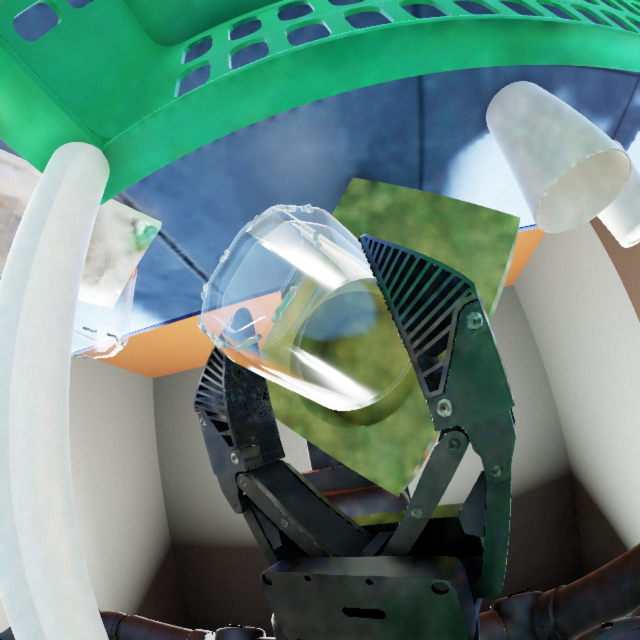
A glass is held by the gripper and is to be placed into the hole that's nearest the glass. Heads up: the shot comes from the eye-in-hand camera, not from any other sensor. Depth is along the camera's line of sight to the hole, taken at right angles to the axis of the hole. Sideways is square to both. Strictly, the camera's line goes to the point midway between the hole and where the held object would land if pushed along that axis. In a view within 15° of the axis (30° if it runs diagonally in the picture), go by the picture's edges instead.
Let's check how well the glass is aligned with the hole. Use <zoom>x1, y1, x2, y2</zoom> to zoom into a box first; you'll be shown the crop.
<zoom>200, 220, 490, 510</zoom>
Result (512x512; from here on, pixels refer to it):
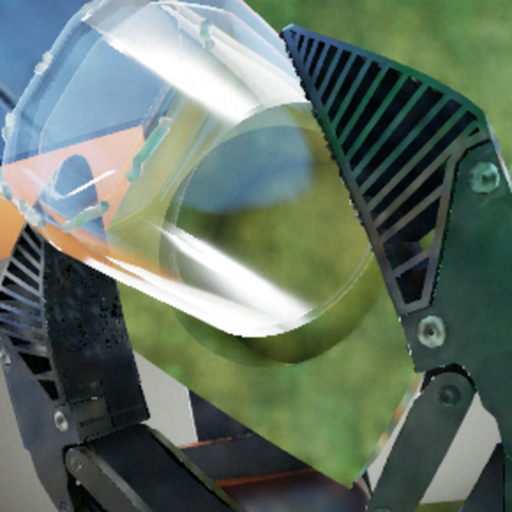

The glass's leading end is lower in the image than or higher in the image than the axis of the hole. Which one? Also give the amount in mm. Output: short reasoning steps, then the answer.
Leading end at (268,208), hole at (266,242)
Gap along the axis ≈ 12.2 mm
Pushed straight in, it lands at (282,217)
Its miss has a component of 29.5 px toward the top of the picture
Scale that way ≈ 3.29 px/mm
Offset = 29.5 / 3.29 = 9.0 mm
Final answer: 9.0 mm higher

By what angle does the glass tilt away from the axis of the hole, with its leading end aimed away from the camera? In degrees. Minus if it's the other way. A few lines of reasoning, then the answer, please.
If it were straight, the glass would be seen about 24° from end-on
It's seen about 40° from end-on
Its back end leans 40 - 24 = 16° further from the camera, so its leading end points nearer to the camera
Final answer: -16

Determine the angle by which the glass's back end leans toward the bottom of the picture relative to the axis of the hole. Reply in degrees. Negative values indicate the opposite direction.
-1

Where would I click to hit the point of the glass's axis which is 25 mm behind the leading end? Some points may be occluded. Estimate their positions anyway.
(216,173)

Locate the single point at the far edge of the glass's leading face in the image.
(193,166)

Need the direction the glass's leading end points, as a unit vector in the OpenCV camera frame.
[0.60, 0.40, 0.69]

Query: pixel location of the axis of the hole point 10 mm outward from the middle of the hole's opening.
(254,236)

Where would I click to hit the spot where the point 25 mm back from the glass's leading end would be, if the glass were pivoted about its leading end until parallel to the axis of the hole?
(234,185)

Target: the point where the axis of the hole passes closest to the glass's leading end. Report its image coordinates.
(252,235)
